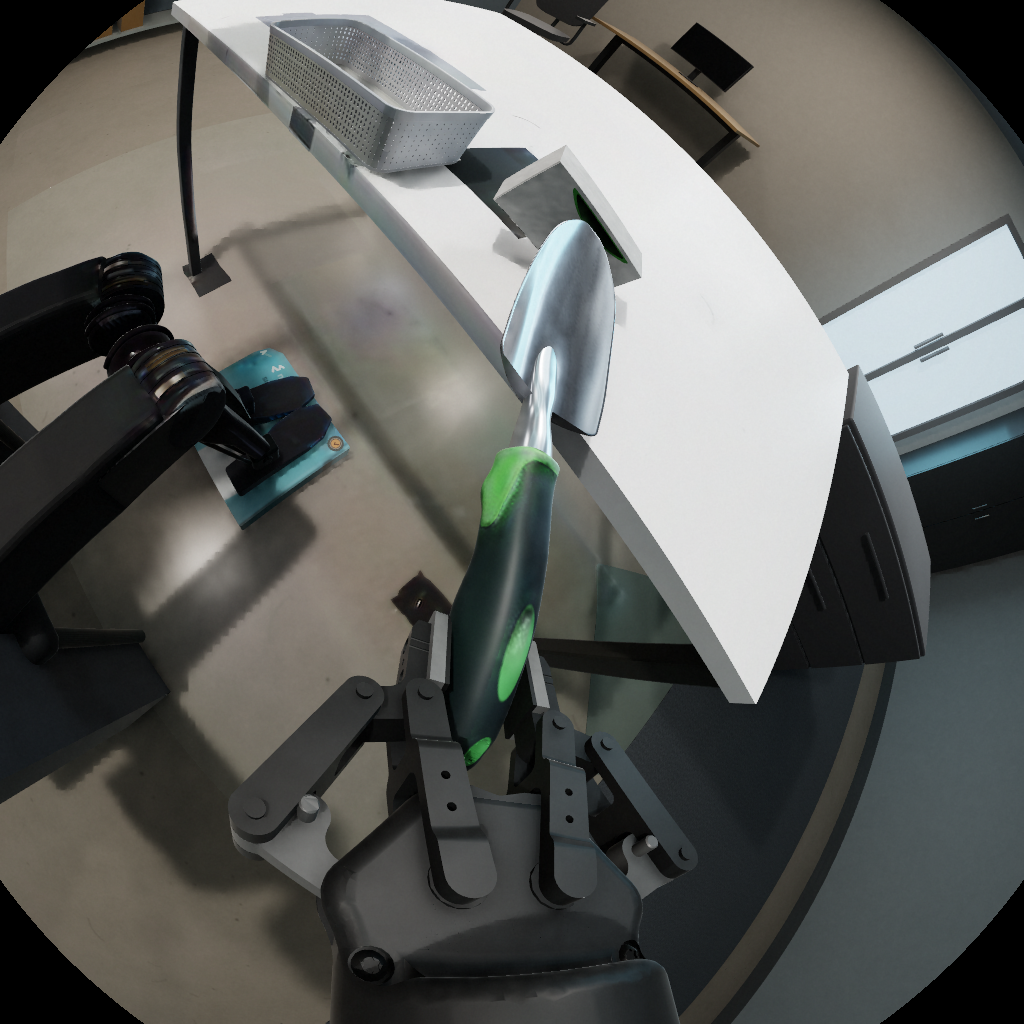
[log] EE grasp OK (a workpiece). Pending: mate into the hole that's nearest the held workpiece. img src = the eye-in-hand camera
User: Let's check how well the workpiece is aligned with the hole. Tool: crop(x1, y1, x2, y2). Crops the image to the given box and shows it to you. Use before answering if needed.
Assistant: crop(340, 30, 840, 530)
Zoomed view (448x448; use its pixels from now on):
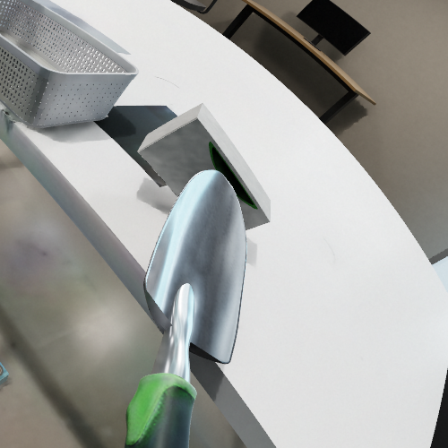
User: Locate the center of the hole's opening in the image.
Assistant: [229, 178]
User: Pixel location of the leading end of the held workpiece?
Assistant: [227, 179]
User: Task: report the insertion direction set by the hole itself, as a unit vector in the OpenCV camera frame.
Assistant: [0.20, -0.91, 0.37]
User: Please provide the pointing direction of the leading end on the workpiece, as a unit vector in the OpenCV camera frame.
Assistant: [0.28, -0.93, 0.24]
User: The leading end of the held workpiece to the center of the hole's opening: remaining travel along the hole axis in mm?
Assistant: 12 mm
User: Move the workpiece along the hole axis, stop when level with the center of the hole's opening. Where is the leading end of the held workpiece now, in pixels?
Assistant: [228, 172]
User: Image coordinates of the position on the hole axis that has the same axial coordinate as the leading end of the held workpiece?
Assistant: [228, 186]
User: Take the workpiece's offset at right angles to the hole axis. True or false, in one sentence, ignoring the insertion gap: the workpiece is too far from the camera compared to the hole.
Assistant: False, it is not too far from the camera.
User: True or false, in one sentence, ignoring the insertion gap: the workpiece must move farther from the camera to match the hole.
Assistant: True, it must move farther from the camera.
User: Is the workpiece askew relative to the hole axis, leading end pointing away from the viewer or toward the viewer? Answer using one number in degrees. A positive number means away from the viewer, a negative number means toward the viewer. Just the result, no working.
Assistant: -8
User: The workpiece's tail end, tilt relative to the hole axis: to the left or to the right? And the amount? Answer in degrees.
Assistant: left, 5°
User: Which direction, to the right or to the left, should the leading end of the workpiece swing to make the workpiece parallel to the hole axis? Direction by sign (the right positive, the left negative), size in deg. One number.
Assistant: -5
